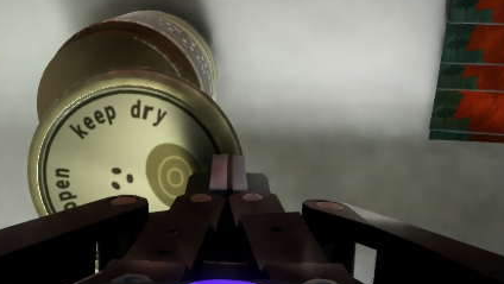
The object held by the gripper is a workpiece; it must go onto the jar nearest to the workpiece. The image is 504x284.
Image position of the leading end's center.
(138, 173)
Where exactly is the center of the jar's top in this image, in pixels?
(112, 113)
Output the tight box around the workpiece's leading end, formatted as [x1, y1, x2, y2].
[32, 66, 244, 269]
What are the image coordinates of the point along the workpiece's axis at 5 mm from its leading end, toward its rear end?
(135, 178)
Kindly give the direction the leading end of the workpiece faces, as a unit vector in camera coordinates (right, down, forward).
[0.05, -0.28, 0.96]
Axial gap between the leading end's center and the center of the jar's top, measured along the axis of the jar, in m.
0.047 m
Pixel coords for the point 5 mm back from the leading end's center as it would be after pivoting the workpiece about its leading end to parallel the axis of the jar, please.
(134, 179)
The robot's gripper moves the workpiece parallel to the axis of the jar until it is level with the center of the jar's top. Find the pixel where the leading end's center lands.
(163, 135)
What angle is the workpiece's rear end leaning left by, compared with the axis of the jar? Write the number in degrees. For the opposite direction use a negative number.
-3
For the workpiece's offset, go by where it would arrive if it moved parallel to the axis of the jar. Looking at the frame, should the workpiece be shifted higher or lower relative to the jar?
Higher
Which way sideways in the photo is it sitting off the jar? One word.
right
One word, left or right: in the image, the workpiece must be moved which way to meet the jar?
left
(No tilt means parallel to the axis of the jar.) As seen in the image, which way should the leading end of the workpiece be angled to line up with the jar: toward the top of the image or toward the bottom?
top
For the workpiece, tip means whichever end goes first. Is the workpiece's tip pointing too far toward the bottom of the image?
Yes
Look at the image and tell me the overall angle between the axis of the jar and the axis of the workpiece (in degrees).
5 degrees
